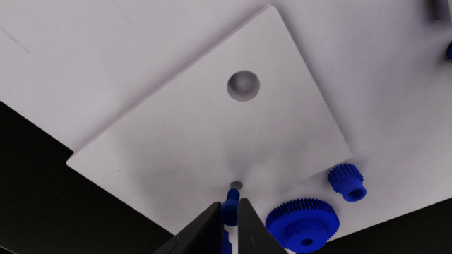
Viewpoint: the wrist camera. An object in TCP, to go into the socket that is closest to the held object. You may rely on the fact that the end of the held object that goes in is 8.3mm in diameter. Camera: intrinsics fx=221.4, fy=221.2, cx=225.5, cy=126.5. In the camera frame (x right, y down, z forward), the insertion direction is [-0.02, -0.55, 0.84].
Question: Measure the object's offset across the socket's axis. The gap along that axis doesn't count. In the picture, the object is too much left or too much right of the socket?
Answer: Too much left
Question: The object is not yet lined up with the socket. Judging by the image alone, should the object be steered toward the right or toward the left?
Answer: Toward the right
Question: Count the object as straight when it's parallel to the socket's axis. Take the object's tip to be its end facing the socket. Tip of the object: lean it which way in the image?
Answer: Left
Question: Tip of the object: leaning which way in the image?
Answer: Right
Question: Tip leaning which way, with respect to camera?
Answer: Away from the camera.
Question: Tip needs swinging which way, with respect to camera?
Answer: Toward the camera.
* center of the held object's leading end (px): (233, 194)
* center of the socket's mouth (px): (236, 186)
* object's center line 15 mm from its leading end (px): (232, 204)
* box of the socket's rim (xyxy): [229, 181, 242, 190]
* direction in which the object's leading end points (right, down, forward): [0.09, -0.13, 0.99]
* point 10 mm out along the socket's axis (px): (237, 197)
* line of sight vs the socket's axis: 48 deg
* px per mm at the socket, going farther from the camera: 1.0
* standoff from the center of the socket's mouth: 6.6 mm
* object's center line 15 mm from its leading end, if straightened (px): (235, 213)
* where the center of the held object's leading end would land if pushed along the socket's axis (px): (233, 186)
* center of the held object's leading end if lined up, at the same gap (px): (236, 193)
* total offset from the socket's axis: 2.0 mm
